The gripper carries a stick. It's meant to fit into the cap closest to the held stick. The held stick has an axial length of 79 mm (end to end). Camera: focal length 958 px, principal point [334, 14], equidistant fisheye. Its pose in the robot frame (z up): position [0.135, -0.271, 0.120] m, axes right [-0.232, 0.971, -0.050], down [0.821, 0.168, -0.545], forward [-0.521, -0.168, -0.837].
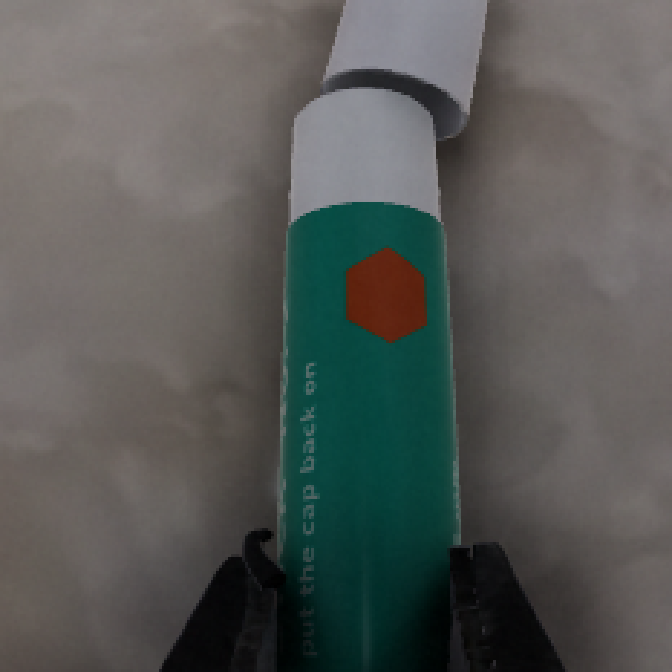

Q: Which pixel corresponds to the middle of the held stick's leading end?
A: [363, 126]
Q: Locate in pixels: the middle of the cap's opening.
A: [393, 107]
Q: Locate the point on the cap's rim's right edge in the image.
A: [462, 124]
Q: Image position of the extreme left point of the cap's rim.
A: [323, 91]
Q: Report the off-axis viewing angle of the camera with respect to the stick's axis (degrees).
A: 57
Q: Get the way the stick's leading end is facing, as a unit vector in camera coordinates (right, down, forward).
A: [0.00, -0.77, 0.63]
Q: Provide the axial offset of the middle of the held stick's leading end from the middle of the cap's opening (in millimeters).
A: 3.3
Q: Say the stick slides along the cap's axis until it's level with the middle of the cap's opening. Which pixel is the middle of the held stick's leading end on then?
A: [369, 103]
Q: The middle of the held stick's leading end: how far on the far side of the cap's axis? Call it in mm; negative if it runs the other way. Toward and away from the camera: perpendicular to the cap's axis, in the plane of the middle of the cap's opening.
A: +0.5
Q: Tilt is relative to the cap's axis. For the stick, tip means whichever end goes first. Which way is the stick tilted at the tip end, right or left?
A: Left
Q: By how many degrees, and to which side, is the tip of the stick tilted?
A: 13° to the left
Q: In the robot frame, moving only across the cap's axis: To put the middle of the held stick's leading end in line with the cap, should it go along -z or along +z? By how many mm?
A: 0.1 mm +z
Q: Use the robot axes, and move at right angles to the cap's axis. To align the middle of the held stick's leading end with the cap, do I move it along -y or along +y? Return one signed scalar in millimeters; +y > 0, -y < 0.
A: +3.2
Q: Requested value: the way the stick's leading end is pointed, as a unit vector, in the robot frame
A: [-0.97, -0.24, -0.11]
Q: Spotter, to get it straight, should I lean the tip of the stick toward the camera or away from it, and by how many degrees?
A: Toward the camera, 8°
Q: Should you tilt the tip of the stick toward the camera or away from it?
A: toward
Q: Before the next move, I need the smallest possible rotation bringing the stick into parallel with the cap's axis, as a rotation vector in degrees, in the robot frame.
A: [0, 6, -14]
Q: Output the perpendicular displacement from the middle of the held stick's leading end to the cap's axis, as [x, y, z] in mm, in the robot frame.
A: [0.0, 3.2, 0.1]
